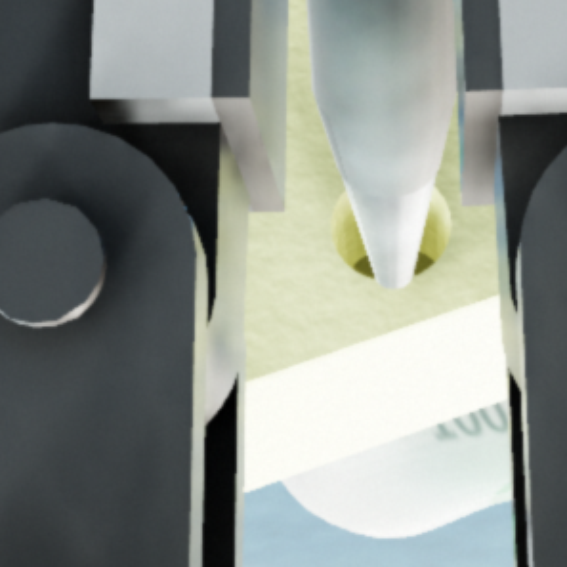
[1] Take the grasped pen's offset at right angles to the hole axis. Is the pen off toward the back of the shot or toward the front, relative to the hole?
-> Toward the front
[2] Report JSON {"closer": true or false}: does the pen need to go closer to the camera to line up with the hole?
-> {"closer": false}
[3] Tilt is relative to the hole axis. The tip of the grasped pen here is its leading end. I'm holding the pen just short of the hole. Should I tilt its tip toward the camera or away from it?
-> Away from the camera.
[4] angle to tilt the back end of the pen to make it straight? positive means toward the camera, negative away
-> +14.8°
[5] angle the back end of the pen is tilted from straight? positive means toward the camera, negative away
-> -14.8°
